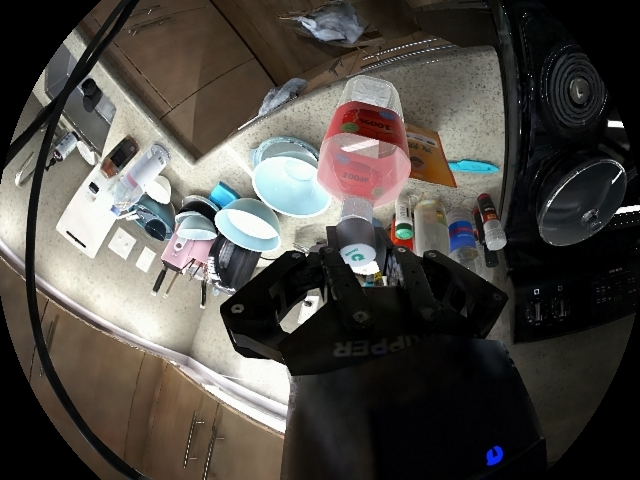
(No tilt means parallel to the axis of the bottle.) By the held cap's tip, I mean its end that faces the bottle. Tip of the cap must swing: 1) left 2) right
2
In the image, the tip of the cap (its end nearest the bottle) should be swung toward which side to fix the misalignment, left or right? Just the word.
right
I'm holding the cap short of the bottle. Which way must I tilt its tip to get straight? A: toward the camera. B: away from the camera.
A
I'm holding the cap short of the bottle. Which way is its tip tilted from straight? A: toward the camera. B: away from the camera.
B
